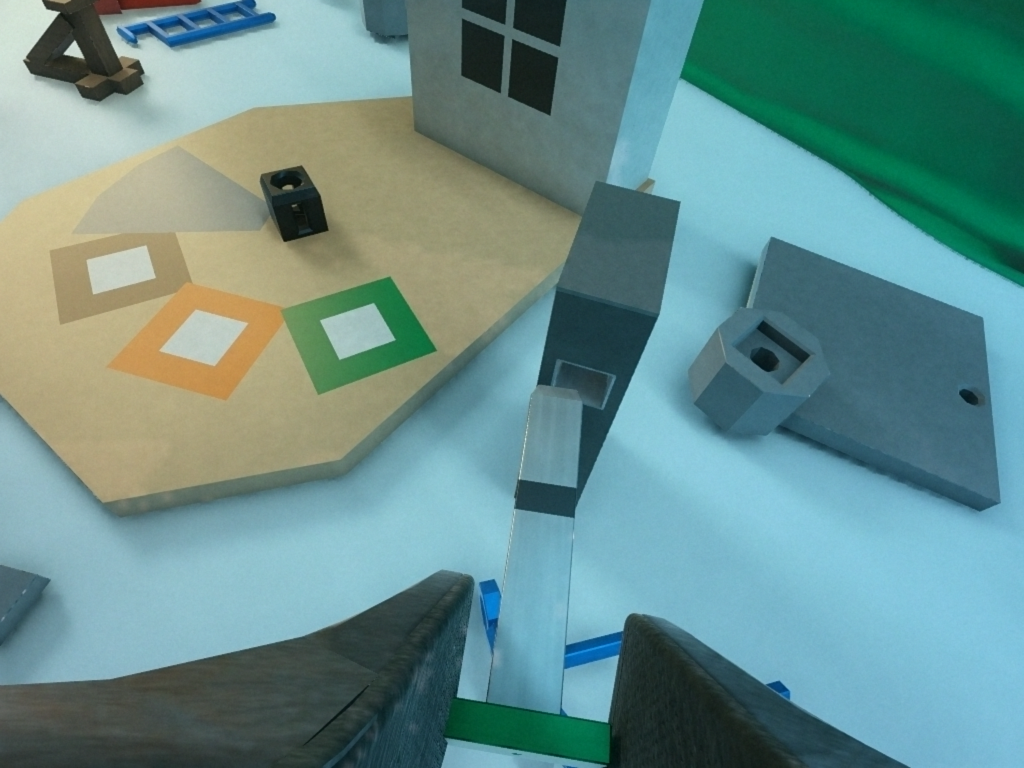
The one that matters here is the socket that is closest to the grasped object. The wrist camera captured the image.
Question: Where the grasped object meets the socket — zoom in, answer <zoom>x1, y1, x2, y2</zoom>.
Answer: <zoom>350, 220, 730, 600</zoom>
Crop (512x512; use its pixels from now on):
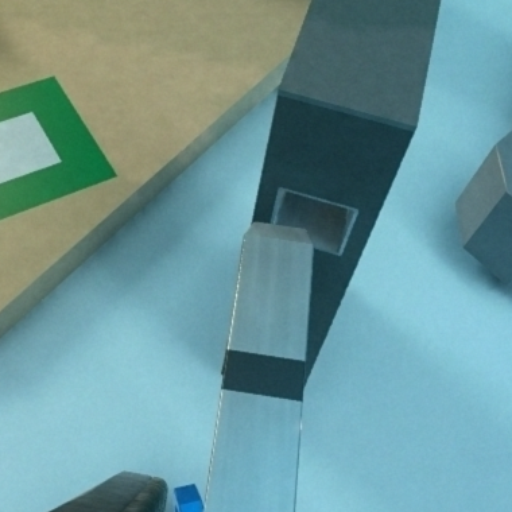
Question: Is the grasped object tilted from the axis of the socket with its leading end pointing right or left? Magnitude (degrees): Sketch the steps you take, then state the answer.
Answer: Leading end at [276, 239]
30 mm back along its center line: [257, 412]
If it were straight, that would be at [224, 404]
The difference has a component of 33.8 px right
At about 7.26 px/mm, that's 33.8 / 7.26 = 4.7 mm
Its back end leans asin(4.7 / 30) = 9° that way, so its leading end points left
So: Left, 9°
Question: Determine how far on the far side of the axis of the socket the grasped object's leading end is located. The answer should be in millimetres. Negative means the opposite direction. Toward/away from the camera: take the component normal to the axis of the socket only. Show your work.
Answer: Leading end at [276, 239], socket at [311, 222]
Gap along the axis ≈ 9.3 mm
Pushed straight in, it lands at [289, 197]
Its miss has a component of 17.9 px to the near side
Scale that way ≈ 3.65 px/mm
Offset = 17.9 / 3.65 = 4.9 mm
So: -4.9
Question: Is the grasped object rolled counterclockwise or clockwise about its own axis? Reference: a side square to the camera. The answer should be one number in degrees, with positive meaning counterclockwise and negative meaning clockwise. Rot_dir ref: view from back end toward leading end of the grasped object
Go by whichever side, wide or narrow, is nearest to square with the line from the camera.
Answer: -3
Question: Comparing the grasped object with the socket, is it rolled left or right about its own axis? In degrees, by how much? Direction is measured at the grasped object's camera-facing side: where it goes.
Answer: Left, 2°
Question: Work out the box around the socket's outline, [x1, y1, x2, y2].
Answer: [271, 189, 355, 253]
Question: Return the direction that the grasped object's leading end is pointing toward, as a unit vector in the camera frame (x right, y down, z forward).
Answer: [0.14, -0.78, 0.61]
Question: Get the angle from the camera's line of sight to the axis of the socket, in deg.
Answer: 51°
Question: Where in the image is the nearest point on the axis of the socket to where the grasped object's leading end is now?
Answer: [299, 264]
